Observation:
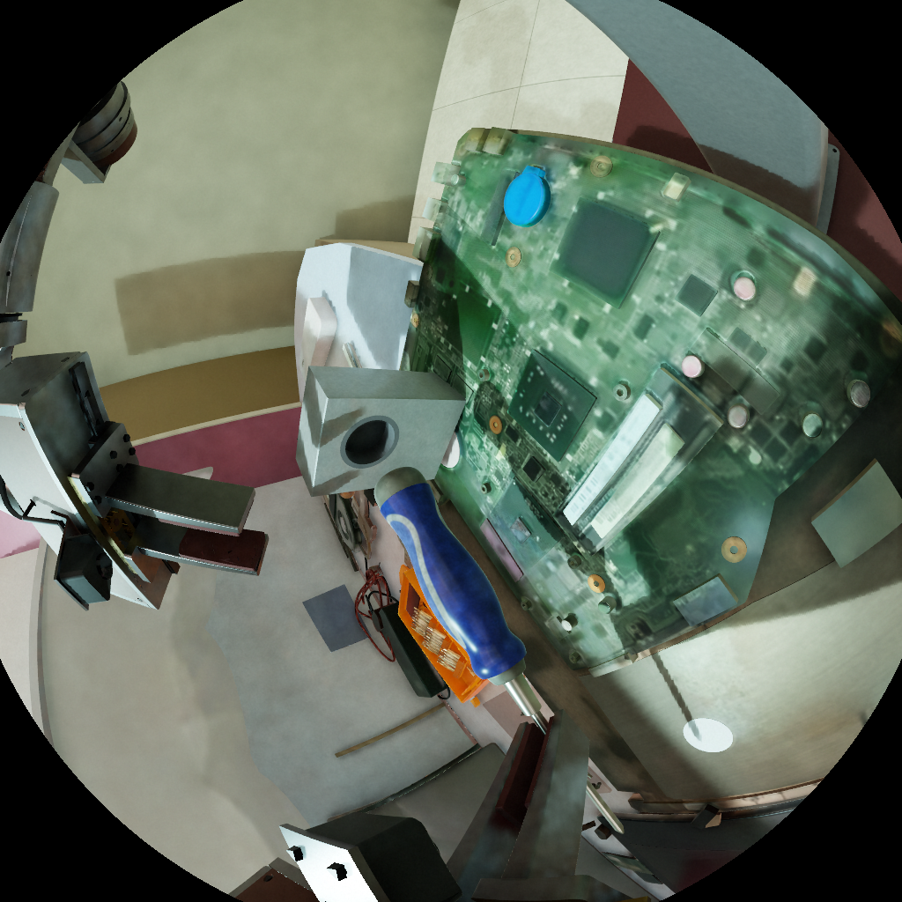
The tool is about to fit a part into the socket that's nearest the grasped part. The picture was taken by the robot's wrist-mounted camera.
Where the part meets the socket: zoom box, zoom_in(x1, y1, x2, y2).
zoom_in(250, 340, 590, 680)
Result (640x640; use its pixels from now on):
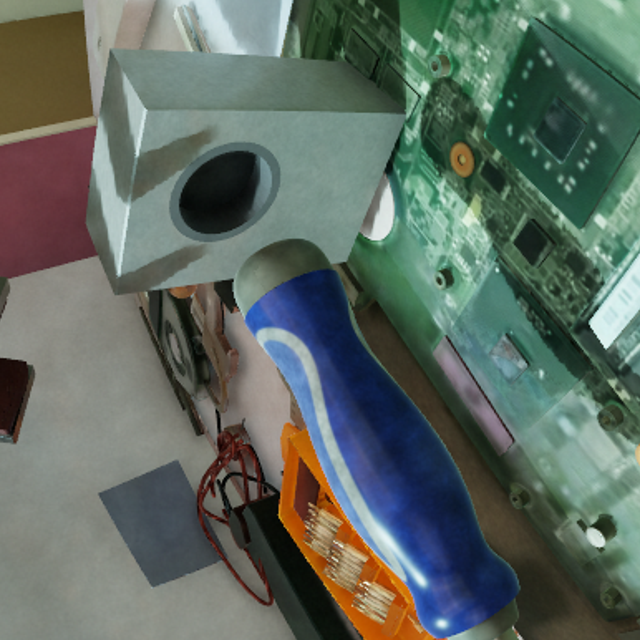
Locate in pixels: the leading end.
(268, 255)
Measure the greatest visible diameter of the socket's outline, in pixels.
101 px
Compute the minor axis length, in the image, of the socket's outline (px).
72 px
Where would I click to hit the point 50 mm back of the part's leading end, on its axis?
(379, 452)
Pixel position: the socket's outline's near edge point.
(205, 162)
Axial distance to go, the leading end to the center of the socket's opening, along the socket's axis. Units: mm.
23.4 mm
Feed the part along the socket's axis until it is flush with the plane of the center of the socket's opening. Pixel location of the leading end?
(226, 194)
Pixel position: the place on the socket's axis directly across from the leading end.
(268, 254)
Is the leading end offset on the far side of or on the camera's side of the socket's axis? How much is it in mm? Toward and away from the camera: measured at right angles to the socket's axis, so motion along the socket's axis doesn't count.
far side, 0.1 mm
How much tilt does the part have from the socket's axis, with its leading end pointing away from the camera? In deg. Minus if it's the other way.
-14
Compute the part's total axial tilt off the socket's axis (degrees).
16°
